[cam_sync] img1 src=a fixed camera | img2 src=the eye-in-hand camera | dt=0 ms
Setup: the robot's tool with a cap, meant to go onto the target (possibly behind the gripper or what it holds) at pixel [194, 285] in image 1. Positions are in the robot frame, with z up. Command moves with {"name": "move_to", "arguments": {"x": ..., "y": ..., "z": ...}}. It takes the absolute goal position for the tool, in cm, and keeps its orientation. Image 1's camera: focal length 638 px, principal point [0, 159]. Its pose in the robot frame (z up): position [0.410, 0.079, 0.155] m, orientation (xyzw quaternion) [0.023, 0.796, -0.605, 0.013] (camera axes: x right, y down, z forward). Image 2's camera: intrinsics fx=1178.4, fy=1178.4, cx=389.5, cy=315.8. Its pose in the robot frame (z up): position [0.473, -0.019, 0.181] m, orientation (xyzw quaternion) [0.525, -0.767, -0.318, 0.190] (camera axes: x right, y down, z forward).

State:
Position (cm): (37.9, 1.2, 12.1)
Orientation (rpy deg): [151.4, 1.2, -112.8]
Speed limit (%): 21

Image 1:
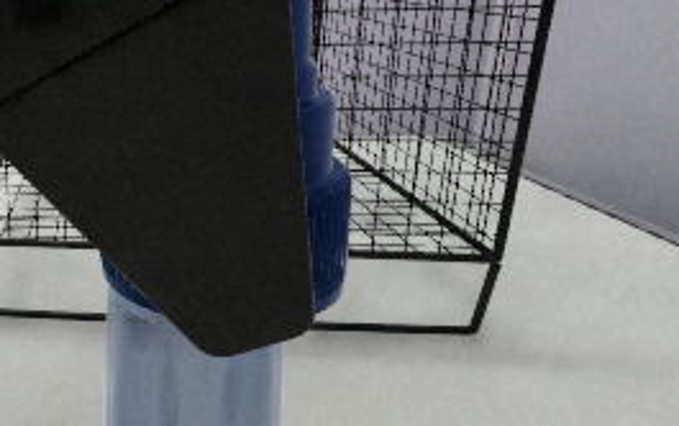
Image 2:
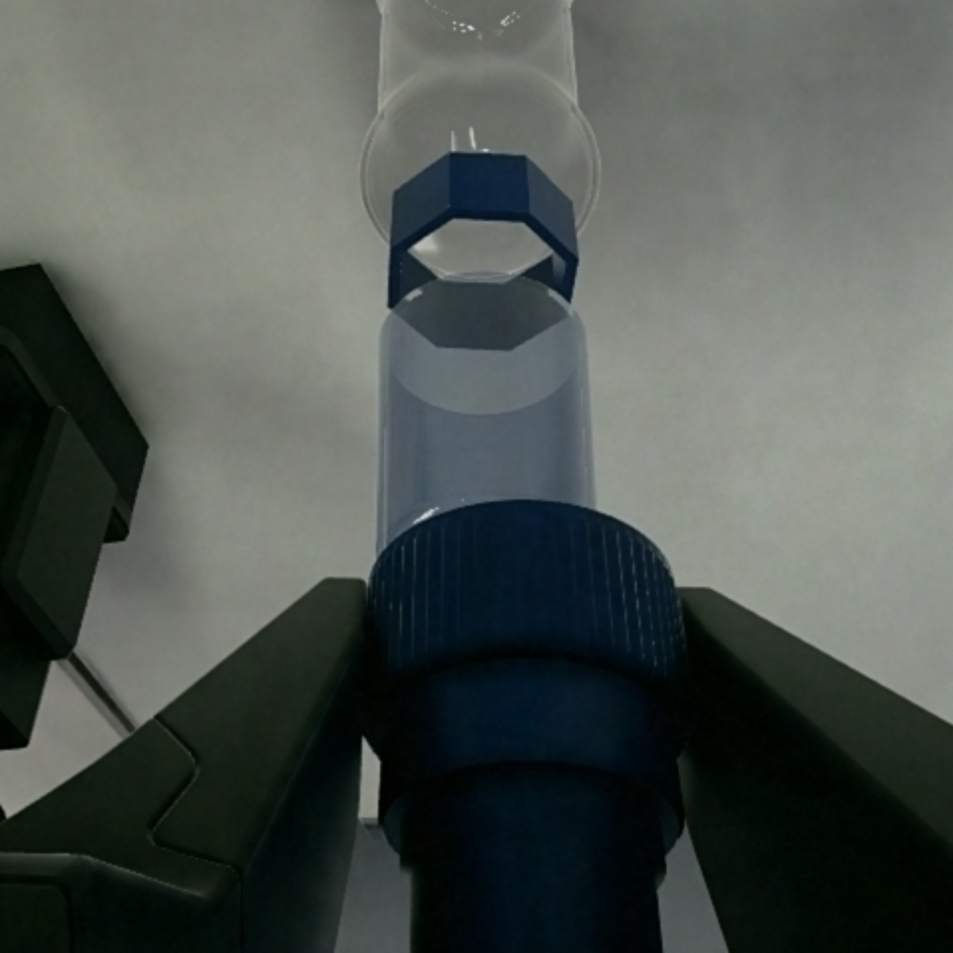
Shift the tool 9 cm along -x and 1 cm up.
{"name": "move_to", "arguments": {"x": 28.9, "y": 1.2, "z": 13.1}}

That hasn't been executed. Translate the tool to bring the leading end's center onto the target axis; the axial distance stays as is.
{"name": "move_to", "arguments": {"x": 38.2, "y": 1.4, "z": 12.1}}
